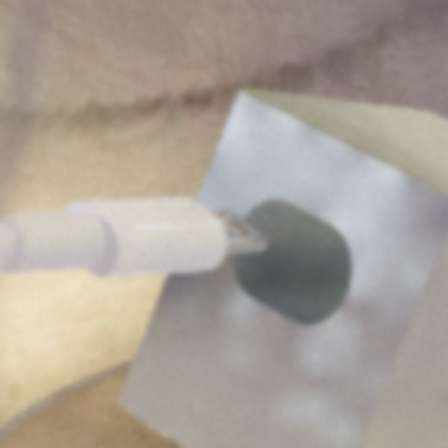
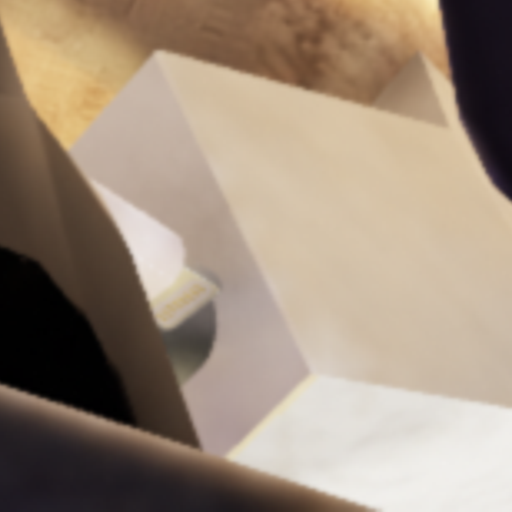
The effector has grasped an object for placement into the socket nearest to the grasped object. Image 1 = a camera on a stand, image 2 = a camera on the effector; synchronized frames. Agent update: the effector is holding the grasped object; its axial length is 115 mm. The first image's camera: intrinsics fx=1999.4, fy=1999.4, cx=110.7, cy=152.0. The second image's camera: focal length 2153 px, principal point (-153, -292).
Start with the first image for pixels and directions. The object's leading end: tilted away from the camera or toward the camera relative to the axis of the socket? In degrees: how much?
toward, 15.1°
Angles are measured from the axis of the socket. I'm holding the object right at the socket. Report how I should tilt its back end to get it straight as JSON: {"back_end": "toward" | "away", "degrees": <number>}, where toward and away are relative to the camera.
{"back_end": "toward", "degrees": 15.1}
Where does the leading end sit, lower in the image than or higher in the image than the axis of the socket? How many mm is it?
higher, 2.9 mm
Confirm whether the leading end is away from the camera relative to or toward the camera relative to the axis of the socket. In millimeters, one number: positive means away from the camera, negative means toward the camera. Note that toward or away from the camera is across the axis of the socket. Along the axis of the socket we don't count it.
4.1
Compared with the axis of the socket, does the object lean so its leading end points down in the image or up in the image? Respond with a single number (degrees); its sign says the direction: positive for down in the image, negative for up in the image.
-2.4
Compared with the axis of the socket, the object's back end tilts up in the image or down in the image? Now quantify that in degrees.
down, 2.4°
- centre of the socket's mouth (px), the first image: (291, 261)
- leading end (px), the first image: (249, 230)
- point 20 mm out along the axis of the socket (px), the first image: (170, 262)
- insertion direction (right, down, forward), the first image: [0.58, 0.04, 0.81]
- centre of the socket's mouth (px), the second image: (161, 335)
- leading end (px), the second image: (196, 306)
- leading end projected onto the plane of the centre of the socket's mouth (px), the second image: (201, 307)
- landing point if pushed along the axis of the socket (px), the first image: (252, 230)
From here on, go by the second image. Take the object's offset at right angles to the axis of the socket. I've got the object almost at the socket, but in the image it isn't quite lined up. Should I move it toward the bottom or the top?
bottom
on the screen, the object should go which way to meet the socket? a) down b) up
a
